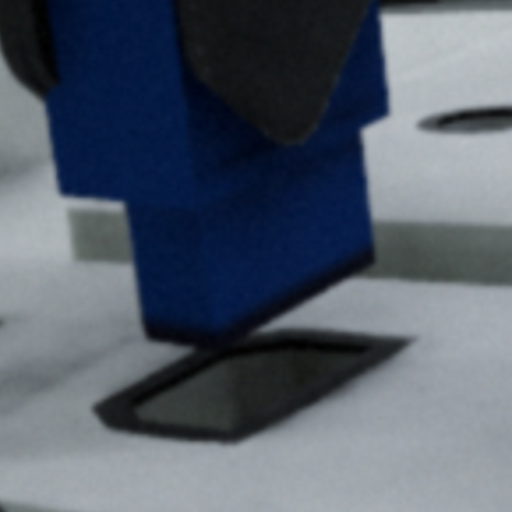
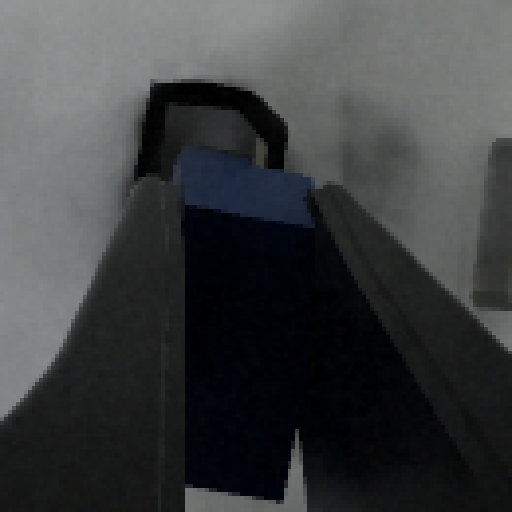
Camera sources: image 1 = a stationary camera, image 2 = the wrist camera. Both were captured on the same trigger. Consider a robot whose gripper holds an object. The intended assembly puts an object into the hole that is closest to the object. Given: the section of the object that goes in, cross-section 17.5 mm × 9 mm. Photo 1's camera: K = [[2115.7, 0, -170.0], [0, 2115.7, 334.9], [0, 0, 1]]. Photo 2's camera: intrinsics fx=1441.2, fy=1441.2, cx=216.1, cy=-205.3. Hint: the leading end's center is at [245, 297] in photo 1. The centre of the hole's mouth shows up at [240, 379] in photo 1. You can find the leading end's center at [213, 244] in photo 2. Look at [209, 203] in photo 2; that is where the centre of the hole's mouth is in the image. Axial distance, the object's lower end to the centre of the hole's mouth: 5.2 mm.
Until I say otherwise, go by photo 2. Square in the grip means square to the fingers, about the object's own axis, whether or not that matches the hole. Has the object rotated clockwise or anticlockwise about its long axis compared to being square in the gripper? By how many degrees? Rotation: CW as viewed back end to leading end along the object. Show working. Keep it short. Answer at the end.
Across its leading end, its midline runs from [164, 235] to [261, 253]
Square in the fingers, that would run from [163, 242] to [262, 246]
So it's rolled about 8° clockwise
So: 8° clockwise

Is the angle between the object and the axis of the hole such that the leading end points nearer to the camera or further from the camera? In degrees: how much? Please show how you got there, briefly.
If it were straight, the object would be seen about 23° from end-on
It's seen about 19° from end-on
Its back end leans 23 - 19 = 4° nearer to the camera, so its leading end points further from the camera
So: 4° further

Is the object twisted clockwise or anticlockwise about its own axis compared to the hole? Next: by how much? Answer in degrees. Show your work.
Across its leading end, its midline runs from [164, 235] to [261, 253]
Matched to the hole, that would run from [164, 240] to [261, 248]
So it's rolled about 5° clockwise
So: 5° clockwise

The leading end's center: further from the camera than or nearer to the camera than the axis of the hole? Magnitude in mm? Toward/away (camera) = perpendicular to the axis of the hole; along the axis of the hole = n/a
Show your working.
Photo 2: leading end at [213, 244], hole at [209, 203]
Photo 1: leading end at [245, 297], hole at [240, 379]
Let g be the gap along the axis, d the offset away from photo 2's camera, and s the offset to the right in photo 2
s ≈ -0.3 mm
In photo 2 it looks 3.7 mm out along the axis: 0.37 g + 0.93 d = 3.7
In photo 1 it looks 5.5 mm out along the axis: 0.95 g + 0.28 d + 0.09 s = 5.5
Solving: g = 5.3 mm, d = 1.9 mm
So: 1.9 mm further
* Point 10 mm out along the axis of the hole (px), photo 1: [225, 236]
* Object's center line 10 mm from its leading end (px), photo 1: [227, 156]
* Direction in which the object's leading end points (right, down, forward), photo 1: [0.18, 0.93, 0.32]
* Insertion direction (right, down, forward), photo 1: [0.15, 0.96, 0.25]
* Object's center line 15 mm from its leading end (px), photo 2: [224, 305]
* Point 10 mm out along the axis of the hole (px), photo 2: [217, 245]
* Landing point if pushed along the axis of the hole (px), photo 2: [209, 222]
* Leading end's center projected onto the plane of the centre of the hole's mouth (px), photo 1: [252, 371]

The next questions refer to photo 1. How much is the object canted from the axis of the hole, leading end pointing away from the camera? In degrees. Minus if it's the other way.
4

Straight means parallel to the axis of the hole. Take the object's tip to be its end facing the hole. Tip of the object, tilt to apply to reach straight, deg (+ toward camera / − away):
4°

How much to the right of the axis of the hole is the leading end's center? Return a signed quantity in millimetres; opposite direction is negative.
0.9

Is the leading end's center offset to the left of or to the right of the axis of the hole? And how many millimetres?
0.9 mm right
